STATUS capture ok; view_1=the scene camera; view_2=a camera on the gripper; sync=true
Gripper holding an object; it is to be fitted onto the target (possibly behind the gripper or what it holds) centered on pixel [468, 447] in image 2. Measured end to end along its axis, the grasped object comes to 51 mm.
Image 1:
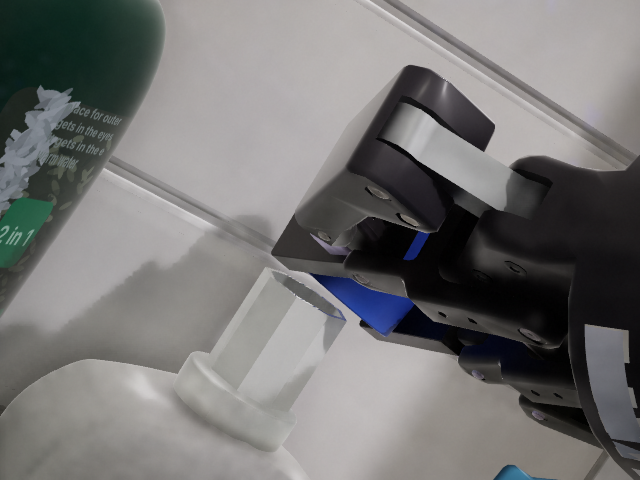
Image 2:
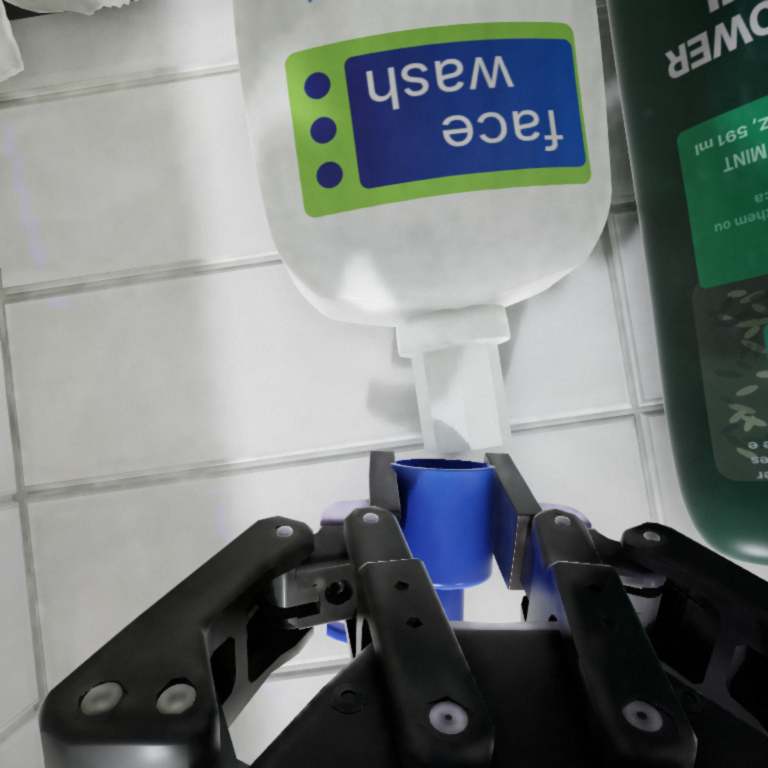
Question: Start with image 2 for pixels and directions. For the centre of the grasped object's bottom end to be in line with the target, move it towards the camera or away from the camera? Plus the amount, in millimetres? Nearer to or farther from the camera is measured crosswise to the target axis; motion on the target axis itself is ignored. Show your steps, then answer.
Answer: Image 2: leading end at (441, 463), target at (468, 447)
Image 1: leading end at (341, 299), target at (306, 293)
Let g be the gap along the axis, d the offset away from image 2's camera, and s the offset to the right in image 2
s ≈ -8.2 mm
In image 2 it looks 3.6 mm out along the axis: 1.0 g - 0.07 d = 3.6
In image 1 it looks 8.6 mm across the axis (right is positive): -0.62 d - 0.78 s = 8.6
Solving: g = 3.4 mm, d = -3.6 mm
Final answer: Away, 3.6 mm
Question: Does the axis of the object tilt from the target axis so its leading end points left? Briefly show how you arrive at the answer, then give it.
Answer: Leading end at (441, 463)
30 mm back along its center line: (439, 570)
If it were straight, that would be at (457, 569)
The difference has a component of 17.6 px left
At about 3.56 px/mm, that's 17.6 / 3.56 = 4.9 mm
Its back end leans asin(4.9 / 30) = 9° that way, so its leading end points right
Final answer: No
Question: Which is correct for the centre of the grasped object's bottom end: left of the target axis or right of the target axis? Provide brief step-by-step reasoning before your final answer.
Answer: Leading end at (441, 463), target at (468, 447)
Gap along the axis ≈ 3.3 mm
Pushed straight on, it lands at (440, 451)
Its miss has a component of 28.7 px left
Scale that way ≈ 3.51 px/mm
Offset = 28.7 / 3.51 = 8.2 mm
Final answer: Left
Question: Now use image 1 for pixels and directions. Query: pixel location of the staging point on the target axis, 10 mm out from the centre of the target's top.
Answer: (327, 261)
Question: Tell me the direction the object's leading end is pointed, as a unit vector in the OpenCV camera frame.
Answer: [-0.65, 0.76, 0.02]
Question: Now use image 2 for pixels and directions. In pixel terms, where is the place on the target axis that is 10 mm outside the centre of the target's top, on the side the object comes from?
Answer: (473, 481)
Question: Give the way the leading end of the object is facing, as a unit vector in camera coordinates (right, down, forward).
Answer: [0.02, -1.00, 0.03]
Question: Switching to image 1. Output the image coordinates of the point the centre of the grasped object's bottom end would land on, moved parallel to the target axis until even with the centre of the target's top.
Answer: (334, 310)
